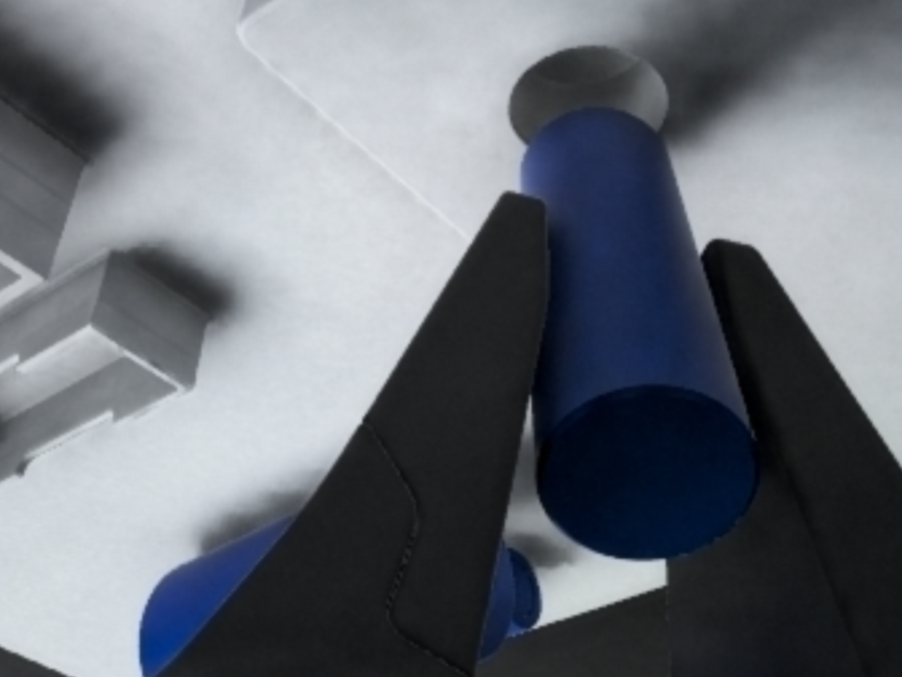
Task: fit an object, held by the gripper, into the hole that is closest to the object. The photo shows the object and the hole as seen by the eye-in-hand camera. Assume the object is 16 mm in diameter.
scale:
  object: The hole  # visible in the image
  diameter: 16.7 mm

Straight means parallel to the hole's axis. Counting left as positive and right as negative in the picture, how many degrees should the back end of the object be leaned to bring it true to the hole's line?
2°

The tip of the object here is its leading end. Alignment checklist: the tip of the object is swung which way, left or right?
left

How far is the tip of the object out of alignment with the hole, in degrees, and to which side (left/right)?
2 degrees, left

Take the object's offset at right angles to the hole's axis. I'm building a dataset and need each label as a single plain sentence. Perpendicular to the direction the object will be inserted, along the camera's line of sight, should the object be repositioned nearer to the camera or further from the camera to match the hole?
It should be repositioned nearer to the camera.

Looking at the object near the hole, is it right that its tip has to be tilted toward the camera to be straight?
Yes

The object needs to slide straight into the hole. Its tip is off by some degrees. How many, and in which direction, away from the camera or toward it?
18 degrees, away from the camera.

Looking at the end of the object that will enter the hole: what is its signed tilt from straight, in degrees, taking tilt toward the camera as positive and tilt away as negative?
-18°
